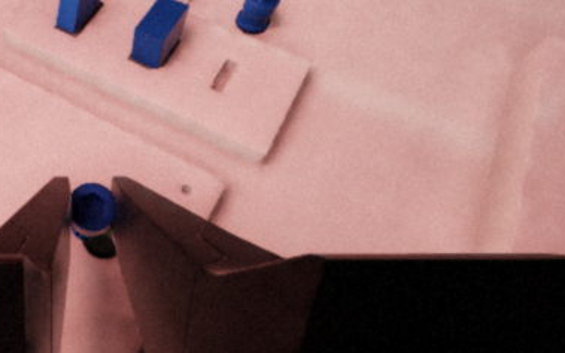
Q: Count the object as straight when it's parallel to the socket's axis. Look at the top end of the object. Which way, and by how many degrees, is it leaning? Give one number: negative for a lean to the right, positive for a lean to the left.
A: -5°

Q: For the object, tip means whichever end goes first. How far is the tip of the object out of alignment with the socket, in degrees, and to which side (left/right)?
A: 5 degrees, left

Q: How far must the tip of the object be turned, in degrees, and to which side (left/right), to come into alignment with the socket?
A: 5 degrees, right

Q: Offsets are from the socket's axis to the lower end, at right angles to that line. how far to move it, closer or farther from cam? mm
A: closer, 2 mm

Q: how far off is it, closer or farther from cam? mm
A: farther, 2 mm

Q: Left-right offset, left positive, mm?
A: 6 mm

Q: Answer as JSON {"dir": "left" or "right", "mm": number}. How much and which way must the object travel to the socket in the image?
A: {"dir": "right", "mm": 6}

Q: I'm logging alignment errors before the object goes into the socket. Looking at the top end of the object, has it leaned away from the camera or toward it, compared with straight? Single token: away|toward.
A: toward
